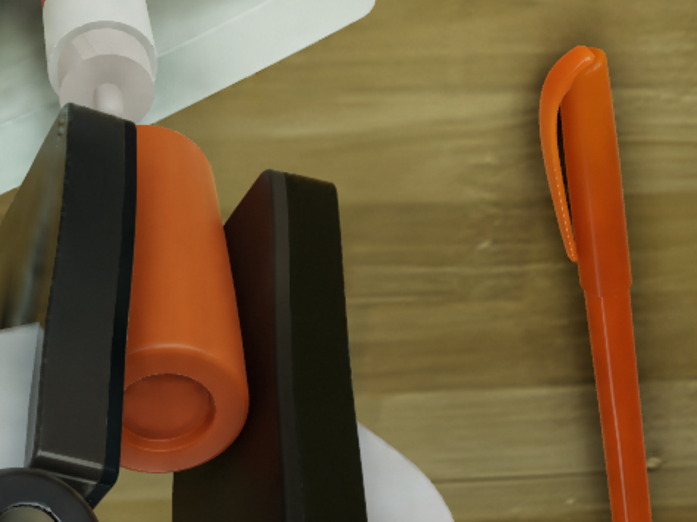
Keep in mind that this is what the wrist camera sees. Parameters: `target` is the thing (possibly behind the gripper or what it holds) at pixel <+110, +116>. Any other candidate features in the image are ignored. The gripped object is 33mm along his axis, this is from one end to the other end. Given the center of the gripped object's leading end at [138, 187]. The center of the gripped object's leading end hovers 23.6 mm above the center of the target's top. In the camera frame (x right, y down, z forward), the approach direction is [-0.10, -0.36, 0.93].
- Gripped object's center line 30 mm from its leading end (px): [161, 389]
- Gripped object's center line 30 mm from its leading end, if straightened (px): [170, 359]
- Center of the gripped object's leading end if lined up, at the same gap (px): [125, 214]
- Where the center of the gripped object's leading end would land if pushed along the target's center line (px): [121, 91]

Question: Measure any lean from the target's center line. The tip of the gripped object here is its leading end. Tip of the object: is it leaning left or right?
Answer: Right.

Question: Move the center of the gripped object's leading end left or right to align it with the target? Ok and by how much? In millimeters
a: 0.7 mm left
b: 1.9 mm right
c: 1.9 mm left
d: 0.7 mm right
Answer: c

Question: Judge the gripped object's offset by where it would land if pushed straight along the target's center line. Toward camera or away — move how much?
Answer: 3.0 mm away from the camera.

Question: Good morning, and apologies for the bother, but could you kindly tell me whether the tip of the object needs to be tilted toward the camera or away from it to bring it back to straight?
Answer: Away

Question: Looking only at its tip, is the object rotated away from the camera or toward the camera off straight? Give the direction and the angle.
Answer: Toward the camera, 6°
